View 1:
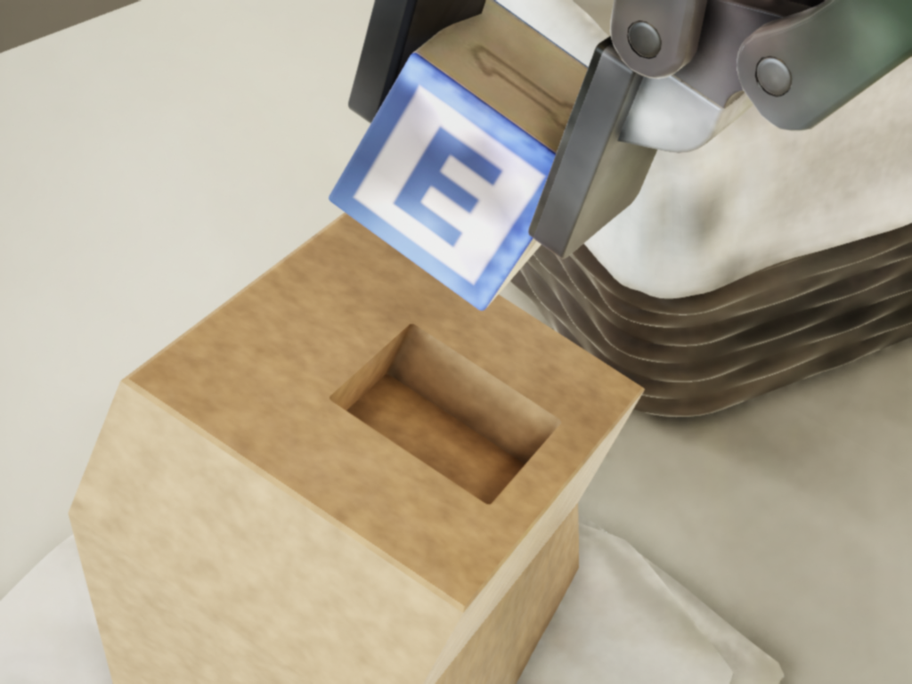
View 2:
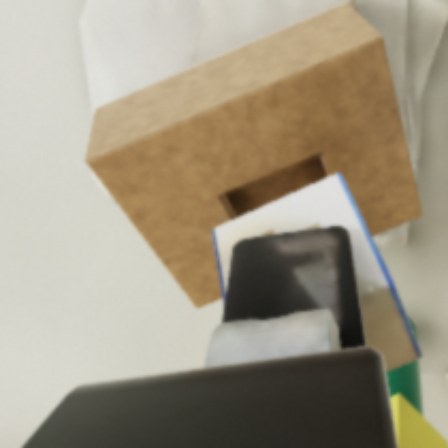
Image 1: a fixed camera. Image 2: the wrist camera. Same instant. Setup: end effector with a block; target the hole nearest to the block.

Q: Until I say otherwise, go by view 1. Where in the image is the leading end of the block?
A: (440, 219)
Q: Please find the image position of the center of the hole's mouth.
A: (448, 410)
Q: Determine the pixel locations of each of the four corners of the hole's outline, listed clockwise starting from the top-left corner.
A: (327, 398), (411, 322), (562, 421), (489, 506)
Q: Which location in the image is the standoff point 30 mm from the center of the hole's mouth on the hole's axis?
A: (520, 272)
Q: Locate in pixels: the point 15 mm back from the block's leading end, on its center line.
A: (484, 150)
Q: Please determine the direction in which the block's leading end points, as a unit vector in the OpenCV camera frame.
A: [-0.45, 0.68, 0.58]
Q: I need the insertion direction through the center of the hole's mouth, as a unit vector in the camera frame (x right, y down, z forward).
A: [-0.38, 0.74, 0.55]
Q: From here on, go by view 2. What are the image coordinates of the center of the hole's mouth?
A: (287, 213)
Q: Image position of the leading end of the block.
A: (298, 240)
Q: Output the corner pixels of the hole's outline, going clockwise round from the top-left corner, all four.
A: (216, 195), (321, 152), (349, 229), (257, 267)
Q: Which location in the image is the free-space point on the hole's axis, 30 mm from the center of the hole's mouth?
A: (312, 287)
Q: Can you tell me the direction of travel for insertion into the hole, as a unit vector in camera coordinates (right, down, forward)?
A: [-0.22, -0.58, 0.79]
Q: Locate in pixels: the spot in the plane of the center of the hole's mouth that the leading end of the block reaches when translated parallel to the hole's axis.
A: (274, 171)
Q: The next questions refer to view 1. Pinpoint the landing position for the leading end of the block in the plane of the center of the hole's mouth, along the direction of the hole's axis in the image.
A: (375, 354)
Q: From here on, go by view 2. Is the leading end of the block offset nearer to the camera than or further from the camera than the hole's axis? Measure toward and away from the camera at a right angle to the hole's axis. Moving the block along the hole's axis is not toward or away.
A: nearer
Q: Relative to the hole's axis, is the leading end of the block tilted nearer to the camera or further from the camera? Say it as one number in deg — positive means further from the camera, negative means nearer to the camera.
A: -6
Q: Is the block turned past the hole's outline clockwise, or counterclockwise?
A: counterclockwise
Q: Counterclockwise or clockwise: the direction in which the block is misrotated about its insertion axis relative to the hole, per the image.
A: counterclockwise
